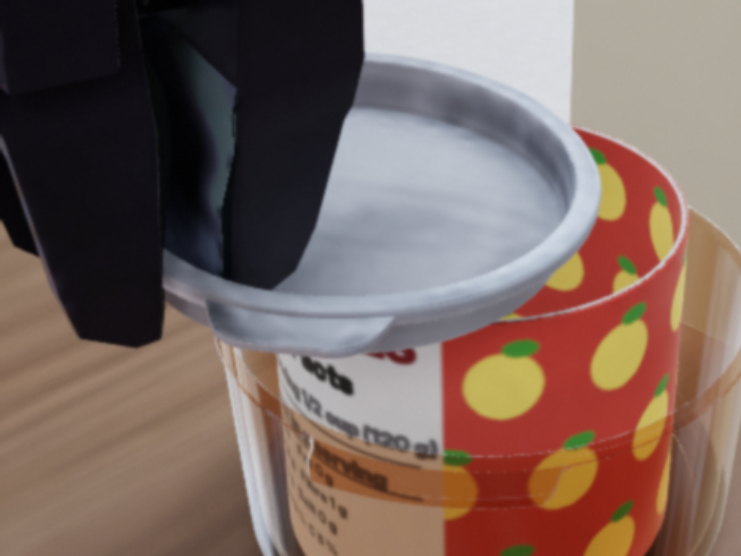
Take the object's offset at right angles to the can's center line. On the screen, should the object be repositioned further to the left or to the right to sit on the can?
It should be repositioned further to the right.

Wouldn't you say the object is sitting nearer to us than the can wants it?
Yes

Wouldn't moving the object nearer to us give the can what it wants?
No

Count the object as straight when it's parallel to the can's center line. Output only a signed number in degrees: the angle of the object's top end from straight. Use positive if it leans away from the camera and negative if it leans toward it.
-3

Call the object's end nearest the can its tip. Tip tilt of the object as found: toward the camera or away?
As found, the tip is tilted 3° away from the camera.

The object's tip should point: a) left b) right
b
